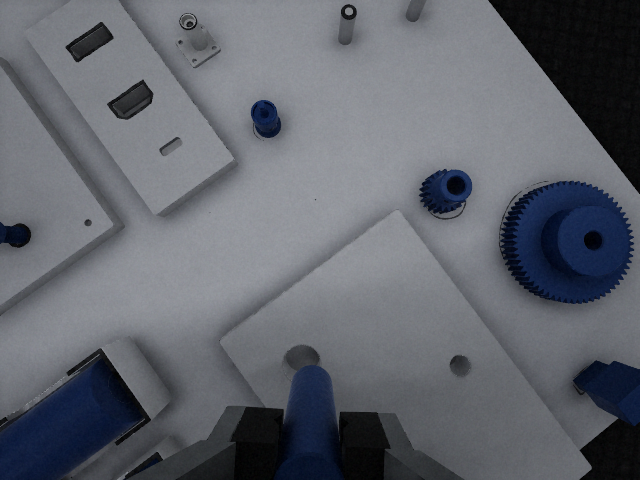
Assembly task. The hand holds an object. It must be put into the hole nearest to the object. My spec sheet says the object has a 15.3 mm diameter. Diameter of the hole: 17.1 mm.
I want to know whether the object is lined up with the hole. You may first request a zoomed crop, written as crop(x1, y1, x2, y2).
crop(210, 270, 420, 480)
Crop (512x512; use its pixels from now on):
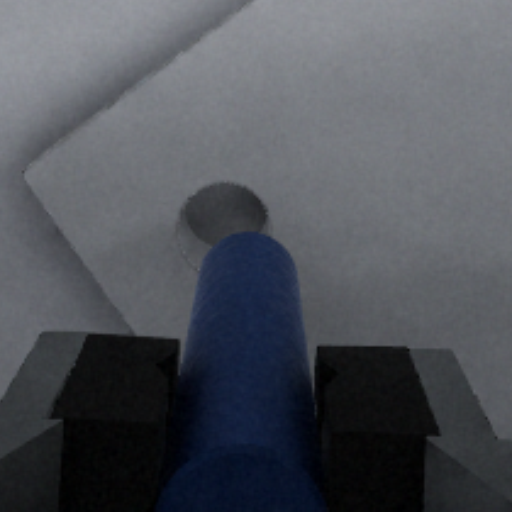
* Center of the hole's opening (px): (224, 231)
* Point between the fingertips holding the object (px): (245, 398)
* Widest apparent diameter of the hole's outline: 96 px
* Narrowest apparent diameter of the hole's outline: 93 px
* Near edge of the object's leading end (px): (251, 230)
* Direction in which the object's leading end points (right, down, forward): [-0.01, 0.05, 1.00]
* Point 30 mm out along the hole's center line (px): (215, 307)
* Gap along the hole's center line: 24.8 mm
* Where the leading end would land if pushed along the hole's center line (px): (249, 223)
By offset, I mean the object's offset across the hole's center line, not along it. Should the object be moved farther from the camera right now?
Yes
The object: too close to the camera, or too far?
Too close
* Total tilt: 0 deg
